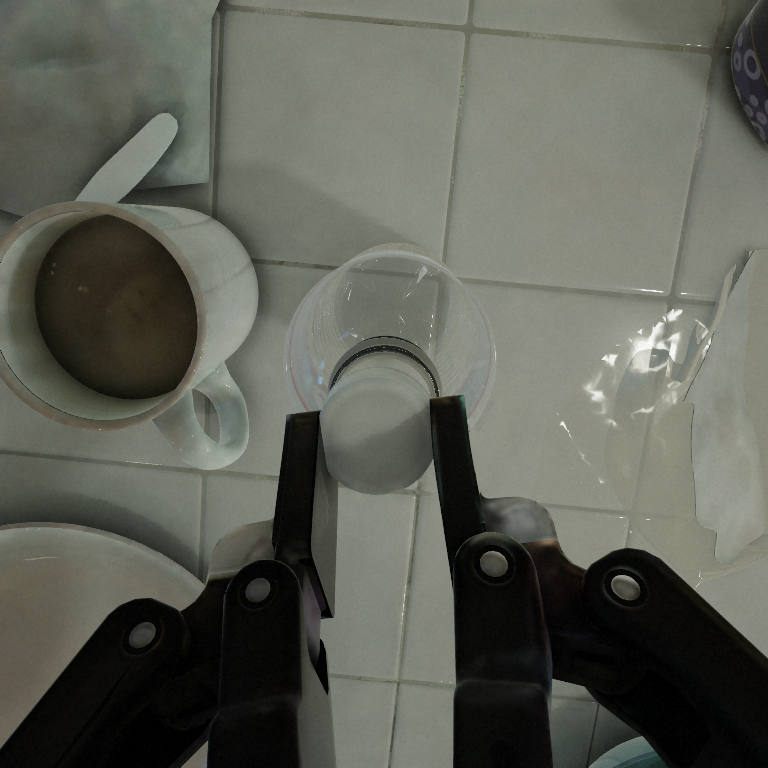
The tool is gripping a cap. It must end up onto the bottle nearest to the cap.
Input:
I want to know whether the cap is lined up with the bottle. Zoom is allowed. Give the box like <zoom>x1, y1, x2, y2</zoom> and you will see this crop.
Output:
<zoom>260, 270, 520, 530</zoom>
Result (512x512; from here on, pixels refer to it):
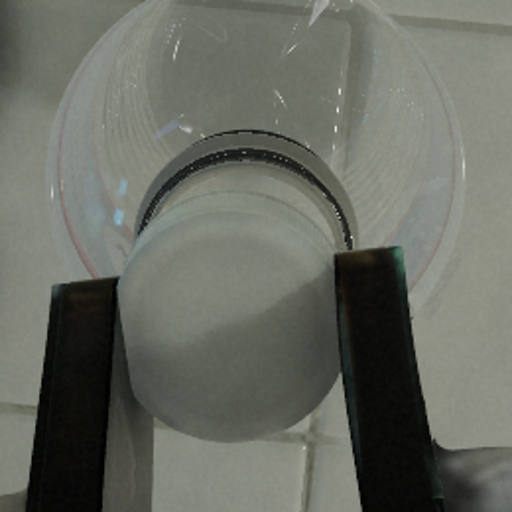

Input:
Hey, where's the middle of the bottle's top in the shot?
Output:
[243, 266]

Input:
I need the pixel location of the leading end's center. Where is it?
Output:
[233, 301]

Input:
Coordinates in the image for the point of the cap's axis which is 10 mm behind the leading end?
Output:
[230, 324]

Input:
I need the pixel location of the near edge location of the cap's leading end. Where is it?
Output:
[249, 188]

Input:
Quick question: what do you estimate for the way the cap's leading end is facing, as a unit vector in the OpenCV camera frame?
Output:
[0.03, -0.19, 0.98]

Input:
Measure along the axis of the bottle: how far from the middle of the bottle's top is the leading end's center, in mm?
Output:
Unclear from nearly end-on: about 0 to 8 mm. A look from the side would help.

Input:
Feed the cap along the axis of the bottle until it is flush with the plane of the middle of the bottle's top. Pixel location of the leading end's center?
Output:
[235, 291]

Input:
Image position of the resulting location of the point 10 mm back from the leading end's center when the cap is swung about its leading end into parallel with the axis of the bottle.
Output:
[230, 327]

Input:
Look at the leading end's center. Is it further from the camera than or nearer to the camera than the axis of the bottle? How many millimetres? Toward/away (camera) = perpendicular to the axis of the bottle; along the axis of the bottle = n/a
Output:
further, 3 mm

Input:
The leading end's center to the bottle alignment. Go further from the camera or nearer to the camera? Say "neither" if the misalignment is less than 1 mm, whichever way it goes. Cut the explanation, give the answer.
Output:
nearer
